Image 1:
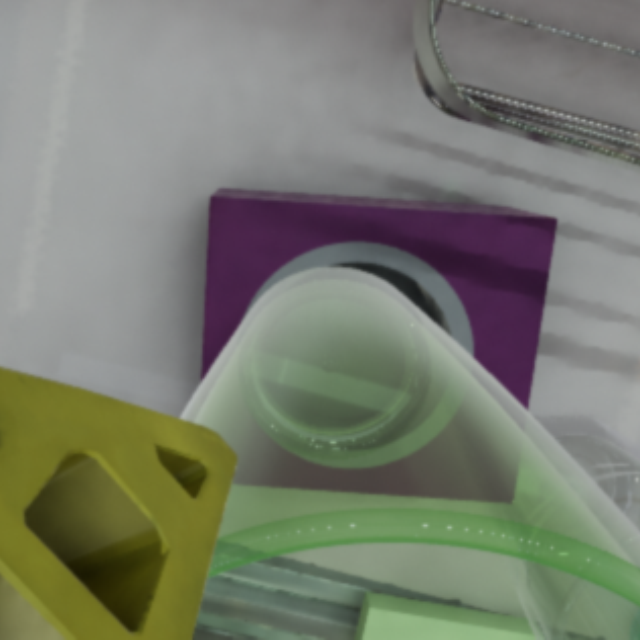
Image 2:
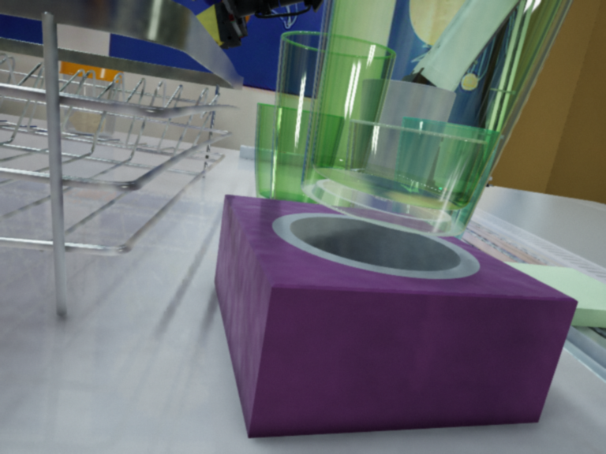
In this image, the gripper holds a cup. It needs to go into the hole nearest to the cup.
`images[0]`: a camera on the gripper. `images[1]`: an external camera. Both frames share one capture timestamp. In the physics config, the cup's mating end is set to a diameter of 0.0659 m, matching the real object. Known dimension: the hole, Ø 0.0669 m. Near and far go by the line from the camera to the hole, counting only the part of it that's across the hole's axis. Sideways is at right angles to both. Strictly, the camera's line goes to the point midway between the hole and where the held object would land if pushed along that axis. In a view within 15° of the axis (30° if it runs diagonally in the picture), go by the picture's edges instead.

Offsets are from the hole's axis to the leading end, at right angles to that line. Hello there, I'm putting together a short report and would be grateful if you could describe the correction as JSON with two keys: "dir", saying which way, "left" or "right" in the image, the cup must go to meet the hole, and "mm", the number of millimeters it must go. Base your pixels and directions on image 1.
{"dir": "right", "mm": 6.7}
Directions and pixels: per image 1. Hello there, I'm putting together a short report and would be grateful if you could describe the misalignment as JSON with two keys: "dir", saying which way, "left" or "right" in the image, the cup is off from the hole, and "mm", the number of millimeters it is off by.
{"dir": "left", "mm": 6.7}
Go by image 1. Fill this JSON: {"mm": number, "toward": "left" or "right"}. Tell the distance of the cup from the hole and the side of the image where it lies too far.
{"mm": 6.7, "toward": "left"}
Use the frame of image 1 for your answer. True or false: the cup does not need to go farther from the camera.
False
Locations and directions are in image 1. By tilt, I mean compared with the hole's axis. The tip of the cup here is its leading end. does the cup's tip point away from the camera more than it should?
no
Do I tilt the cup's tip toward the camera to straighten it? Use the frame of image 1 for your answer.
No.
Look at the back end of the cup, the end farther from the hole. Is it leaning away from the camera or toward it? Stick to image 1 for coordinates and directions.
Away
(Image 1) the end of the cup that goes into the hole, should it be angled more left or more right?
left
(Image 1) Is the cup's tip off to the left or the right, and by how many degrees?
The right, 4.1°
